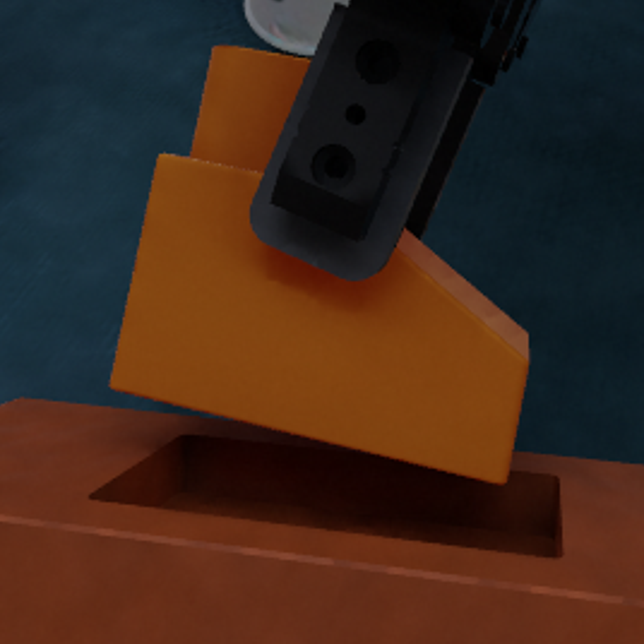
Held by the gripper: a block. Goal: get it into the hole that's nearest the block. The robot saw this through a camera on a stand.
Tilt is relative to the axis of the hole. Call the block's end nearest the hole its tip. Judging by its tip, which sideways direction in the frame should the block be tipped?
Right

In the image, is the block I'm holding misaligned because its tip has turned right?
No

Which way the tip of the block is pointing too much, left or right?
It points too much to the left.

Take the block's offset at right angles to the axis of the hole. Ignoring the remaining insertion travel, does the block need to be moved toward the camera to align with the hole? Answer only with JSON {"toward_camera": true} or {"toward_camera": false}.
{"toward_camera": true}

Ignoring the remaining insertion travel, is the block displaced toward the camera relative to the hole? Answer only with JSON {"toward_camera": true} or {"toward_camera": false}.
{"toward_camera": false}

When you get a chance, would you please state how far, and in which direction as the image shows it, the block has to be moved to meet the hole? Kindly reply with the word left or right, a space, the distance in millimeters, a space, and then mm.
right 4 mm

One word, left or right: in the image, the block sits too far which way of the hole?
left
